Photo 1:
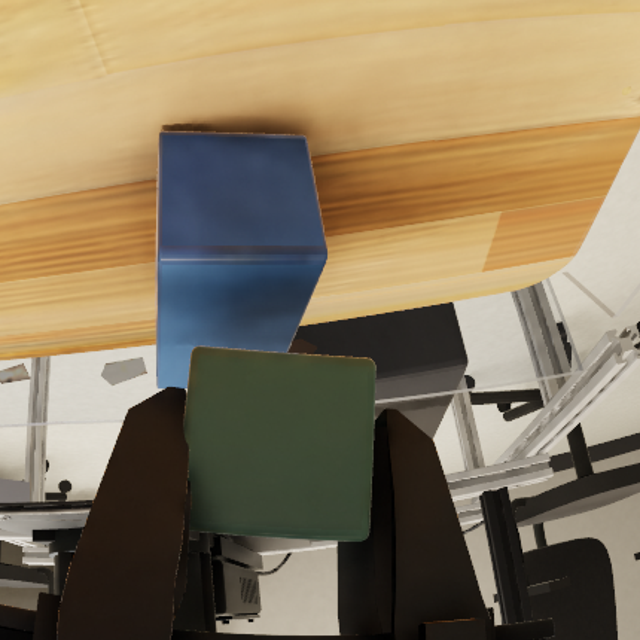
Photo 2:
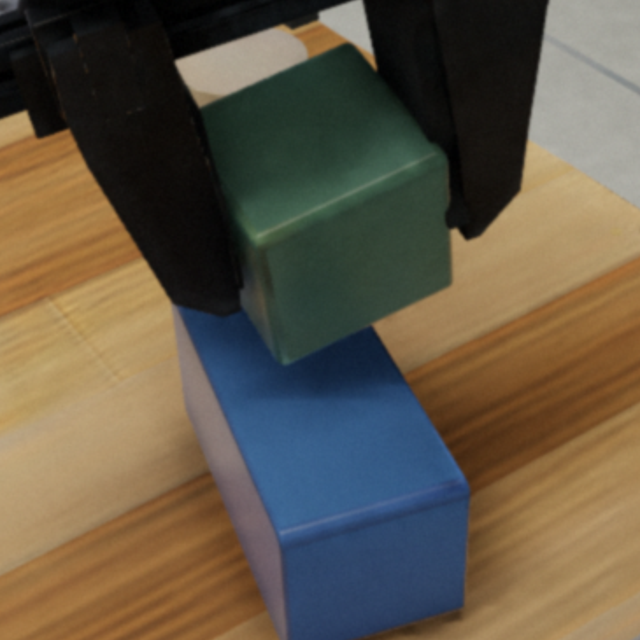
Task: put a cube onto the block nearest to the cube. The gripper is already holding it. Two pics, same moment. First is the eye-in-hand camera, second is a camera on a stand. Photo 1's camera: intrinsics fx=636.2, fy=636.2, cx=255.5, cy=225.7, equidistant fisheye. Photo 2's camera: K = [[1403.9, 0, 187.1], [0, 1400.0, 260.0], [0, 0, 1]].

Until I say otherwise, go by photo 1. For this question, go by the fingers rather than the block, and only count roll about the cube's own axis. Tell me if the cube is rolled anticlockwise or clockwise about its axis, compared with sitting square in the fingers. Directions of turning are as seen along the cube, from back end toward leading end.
Anticlockwise
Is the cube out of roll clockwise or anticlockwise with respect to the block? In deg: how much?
Anticlockwise, 7°
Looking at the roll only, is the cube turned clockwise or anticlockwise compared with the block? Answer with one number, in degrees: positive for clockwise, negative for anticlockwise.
-7
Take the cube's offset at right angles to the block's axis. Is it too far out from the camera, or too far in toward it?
Too far in toward the camera, 9.6 mm.
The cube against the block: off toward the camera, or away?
toward the camera
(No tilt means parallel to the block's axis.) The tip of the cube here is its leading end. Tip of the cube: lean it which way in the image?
Left
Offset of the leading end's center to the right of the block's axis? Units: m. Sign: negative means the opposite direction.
0.0095
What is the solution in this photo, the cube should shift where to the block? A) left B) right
A
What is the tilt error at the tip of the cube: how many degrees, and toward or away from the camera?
10° toward the camera
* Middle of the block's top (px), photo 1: (227, 337)
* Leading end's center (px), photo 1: (279, 369)
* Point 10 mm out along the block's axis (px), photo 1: (230, 382)
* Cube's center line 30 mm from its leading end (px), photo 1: (268, 533)
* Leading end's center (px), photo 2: (325, 265)
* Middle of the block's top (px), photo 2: (305, 376)
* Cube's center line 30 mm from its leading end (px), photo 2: (305, 136)
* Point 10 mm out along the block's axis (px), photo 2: (302, 328)
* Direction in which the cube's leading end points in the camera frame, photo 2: [0.17, 0.62, 0.77]
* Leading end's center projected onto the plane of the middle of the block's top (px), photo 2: (328, 322)
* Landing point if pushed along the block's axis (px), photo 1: (273, 312)
